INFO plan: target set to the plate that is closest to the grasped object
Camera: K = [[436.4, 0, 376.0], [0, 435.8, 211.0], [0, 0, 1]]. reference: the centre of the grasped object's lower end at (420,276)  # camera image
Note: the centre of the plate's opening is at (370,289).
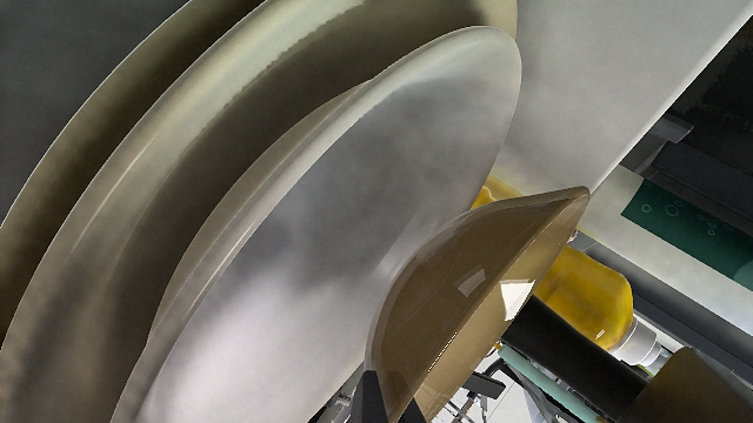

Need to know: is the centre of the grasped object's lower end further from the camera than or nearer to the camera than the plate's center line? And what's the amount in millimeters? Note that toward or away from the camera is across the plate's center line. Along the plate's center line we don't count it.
Further, 14 mm

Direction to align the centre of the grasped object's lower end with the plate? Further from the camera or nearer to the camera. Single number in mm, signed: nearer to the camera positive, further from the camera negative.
14

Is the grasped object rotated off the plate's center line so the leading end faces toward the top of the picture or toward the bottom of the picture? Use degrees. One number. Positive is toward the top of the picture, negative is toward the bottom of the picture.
2

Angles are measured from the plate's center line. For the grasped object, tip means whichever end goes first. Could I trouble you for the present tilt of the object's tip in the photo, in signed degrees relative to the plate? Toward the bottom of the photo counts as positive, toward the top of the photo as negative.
-2°

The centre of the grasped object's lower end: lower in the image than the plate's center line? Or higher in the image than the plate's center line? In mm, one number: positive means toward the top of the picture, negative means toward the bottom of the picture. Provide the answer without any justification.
15

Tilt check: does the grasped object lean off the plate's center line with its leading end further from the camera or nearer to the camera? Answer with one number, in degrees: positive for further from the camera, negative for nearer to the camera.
7

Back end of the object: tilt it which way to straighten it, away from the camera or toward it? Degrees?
Away from the camera, 7°
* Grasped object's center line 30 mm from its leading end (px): (483,326)
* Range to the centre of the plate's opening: 16.0 cm
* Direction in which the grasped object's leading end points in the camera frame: [-0.72, -0.54, 0.43]
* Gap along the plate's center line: 9 mm
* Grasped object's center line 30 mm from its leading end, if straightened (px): (485,324)
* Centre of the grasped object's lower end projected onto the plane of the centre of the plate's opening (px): (401,262)
